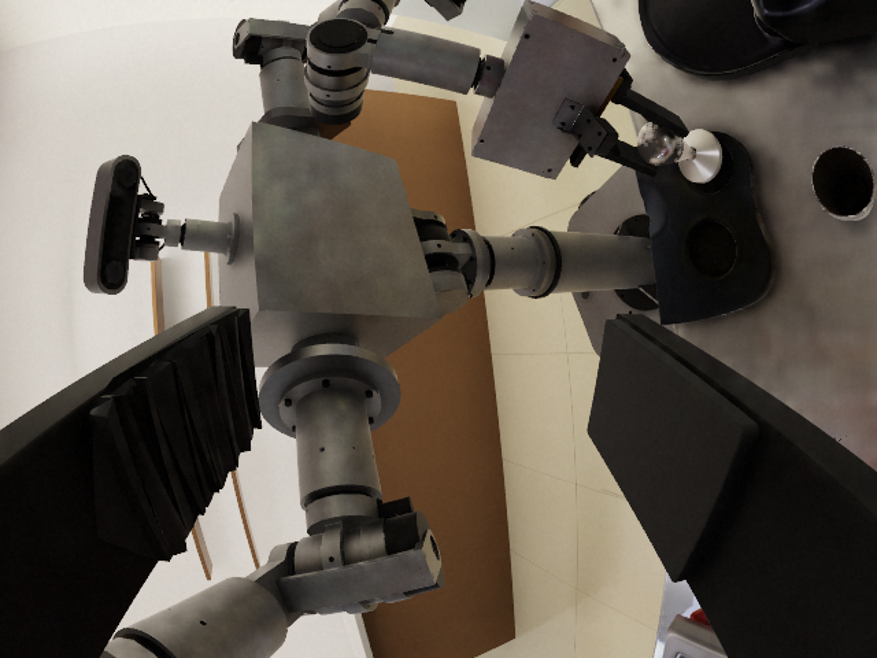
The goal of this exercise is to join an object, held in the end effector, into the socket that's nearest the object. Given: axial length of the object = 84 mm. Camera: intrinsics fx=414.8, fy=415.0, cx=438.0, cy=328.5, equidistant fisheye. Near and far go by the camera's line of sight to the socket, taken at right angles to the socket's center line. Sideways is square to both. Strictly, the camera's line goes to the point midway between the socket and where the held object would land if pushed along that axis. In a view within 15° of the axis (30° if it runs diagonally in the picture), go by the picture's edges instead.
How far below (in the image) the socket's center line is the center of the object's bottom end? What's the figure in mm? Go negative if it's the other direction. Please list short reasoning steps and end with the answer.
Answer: Leading end at x=700, y=156, socket at x=705, y=164
Gap along the axis ≈ 10.2 mm
Pushed straight in, it lands at x=704, y=158
Its miss has a component of 5.2 px up in the image
Scale that way ≈ 0.89 px/mm
Offset = 5.2 / 0.89 = 5.8 mm
So: -5.8
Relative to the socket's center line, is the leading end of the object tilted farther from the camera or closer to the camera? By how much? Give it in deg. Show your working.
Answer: If it were straight, the object would be seen about 29° from end-on
It's seen about 37° from end-on
Its rear end leans 37 - 29 = 8° farther from the camera, so its leading end points closer to the camera
So: 8° closer
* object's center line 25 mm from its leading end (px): x=686, y=152
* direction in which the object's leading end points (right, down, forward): [0.95, -0.09, 0.31]
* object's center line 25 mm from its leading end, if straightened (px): x=689, y=151
